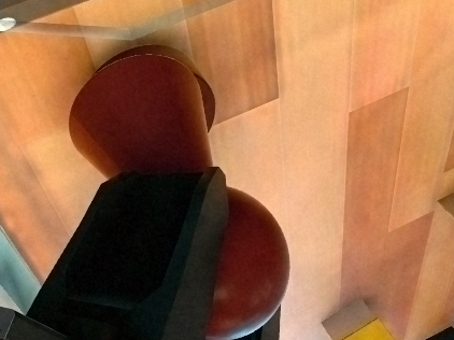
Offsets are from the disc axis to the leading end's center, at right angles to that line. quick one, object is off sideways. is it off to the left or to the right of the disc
to the left
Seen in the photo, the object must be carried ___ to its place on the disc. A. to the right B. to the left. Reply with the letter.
A
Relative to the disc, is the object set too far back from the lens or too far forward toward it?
Too far forward toward the lens, 9.3 mm.
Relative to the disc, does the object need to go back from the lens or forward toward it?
Back from the lens, 9.3 mm.
